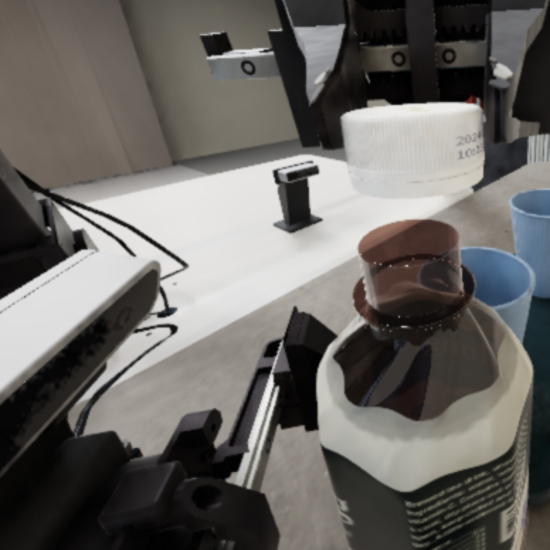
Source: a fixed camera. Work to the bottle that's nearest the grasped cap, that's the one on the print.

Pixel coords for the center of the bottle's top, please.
(408, 238)
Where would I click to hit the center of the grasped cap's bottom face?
(417, 177)
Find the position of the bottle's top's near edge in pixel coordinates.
(410, 265)
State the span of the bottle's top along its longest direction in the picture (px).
104 px
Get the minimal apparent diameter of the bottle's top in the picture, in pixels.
46 px
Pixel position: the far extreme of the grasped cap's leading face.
(415, 162)
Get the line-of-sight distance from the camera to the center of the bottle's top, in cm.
8.0 cm
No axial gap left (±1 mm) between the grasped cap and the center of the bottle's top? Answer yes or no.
no
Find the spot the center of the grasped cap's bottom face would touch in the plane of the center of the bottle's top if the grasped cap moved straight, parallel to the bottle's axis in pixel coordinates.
(423, 234)
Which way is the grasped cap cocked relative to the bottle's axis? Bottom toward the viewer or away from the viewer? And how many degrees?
0°
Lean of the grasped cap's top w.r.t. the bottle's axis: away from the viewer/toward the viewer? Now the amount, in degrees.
0°
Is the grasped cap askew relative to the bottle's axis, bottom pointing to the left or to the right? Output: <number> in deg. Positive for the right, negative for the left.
0
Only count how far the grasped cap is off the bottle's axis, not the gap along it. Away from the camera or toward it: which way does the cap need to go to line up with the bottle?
toward
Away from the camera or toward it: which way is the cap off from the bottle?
away
